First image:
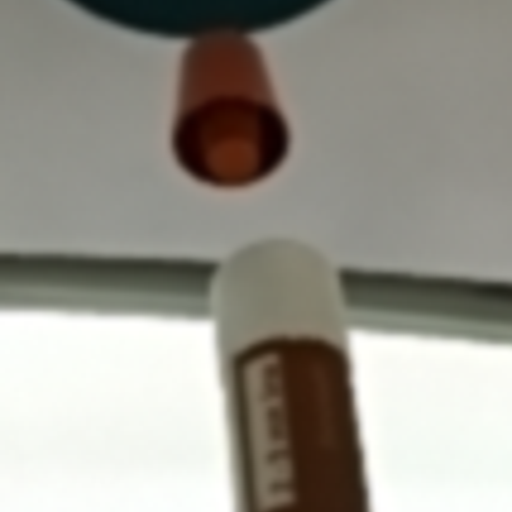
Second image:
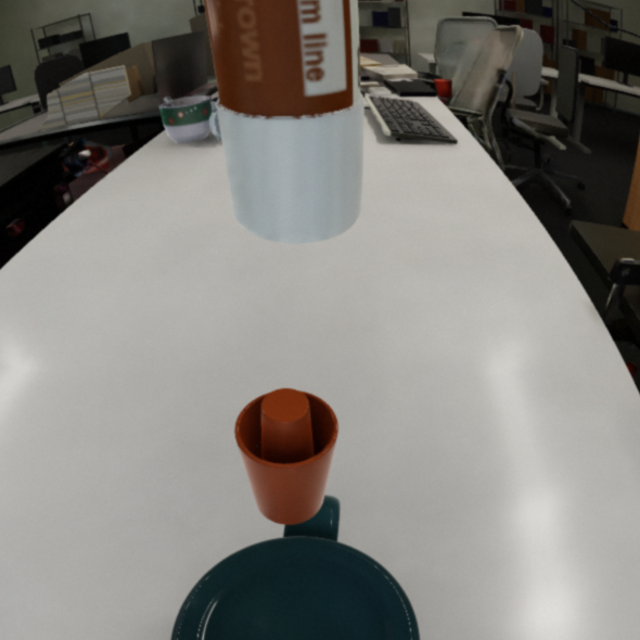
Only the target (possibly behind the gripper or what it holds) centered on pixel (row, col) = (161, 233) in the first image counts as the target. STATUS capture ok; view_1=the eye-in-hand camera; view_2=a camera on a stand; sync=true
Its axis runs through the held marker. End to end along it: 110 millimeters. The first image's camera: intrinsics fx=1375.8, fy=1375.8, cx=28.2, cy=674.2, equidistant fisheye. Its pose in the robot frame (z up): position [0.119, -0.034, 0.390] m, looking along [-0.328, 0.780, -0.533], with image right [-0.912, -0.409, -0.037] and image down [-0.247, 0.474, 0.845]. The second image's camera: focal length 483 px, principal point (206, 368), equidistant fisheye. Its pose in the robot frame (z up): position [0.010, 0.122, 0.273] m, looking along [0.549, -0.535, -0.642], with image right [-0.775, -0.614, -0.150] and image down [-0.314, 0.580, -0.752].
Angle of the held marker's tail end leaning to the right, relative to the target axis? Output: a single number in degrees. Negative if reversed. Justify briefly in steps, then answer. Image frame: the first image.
Leading end at (274, 280)
30 mm back along its center line: (297, 461)
If it were straight, that would be at (293, 442)
The difference has a component of 2.9 px to the right
At about 8.03 px/mm, that's 2.9 / 8.03 = 0.4 mm
Its tail end leans asin(0.4 / 30) = 1° that way, so its leading end points to the left
Answer: 1

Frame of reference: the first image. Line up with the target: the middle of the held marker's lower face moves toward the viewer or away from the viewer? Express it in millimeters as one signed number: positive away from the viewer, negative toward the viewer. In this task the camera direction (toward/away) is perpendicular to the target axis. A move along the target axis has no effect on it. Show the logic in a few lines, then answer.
The first image: leading end at (274, 280), target at (233, 161)
The second image: leading end at (296, 210), target at (285, 404)
Let g be the gap along the axis, d the offset away from the first image's camera, and s the offset to the right in the first image
s ≈ 3.8 mm
In the first image it looks 16.8 mm out along the axis: 0.6 g + 0.8 d - 0.01 s = 16.8
In the second image it looks 26.1 mm out along the axis: 0.7 g - 0.71 d + 0.03 s = 26.1
Solving: g = 33.2 mm, d = -3.9 mm
Answer: 3.9

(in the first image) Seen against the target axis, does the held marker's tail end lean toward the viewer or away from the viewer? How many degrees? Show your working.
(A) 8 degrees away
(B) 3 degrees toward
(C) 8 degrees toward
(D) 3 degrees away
Leading end at (274, 280)
30 mm back along its center line: (297, 461)
If it were straight, that would be at (293, 442)
The difference has a component of 21.7 px away from the viewer
At about 5.31 px/mm, that's 21.7 / 5.31 = 4.1 mm
Its tail end leans asin(4.1 / 30) = 8° that way, so its leading end points toward the viewer
Answer: A

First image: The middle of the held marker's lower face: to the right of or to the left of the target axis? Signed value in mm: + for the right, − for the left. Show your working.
Leading end at (274, 280), target at (233, 161)
Gap along the axis ≈ 33.3 mm
Pushed straight on, it lands at (255, 140)
Its miss has a component of 24.2 px to the right
Scale that way ≈ 6.43 px/mm
Offset = 24.2 / 6.43 = 3.8 mm
Answer: 3.8
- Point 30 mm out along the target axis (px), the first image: (247, 287)
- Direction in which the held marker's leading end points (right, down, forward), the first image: [0.00, -0.91, 0.42]
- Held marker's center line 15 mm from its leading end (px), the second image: (291, 107)
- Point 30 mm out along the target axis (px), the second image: (273, 245)
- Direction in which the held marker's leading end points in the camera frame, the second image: [0.14, 0.66, 0.74]
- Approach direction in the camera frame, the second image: [0.15, 0.75, 0.64]
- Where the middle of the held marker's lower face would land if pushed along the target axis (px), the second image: (304, 387)
